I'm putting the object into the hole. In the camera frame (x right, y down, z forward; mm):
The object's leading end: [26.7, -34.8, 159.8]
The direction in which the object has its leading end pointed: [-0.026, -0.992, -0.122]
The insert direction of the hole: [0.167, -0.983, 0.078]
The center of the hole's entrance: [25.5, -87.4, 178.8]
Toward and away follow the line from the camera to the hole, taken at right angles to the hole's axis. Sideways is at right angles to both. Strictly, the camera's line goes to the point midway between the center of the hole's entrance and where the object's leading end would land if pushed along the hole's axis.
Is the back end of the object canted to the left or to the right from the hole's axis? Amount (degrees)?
10° right
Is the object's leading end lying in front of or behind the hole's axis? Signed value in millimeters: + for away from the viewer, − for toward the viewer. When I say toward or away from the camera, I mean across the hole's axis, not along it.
-13.8
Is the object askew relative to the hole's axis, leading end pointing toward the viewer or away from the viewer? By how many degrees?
13° toward
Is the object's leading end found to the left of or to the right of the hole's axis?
Right
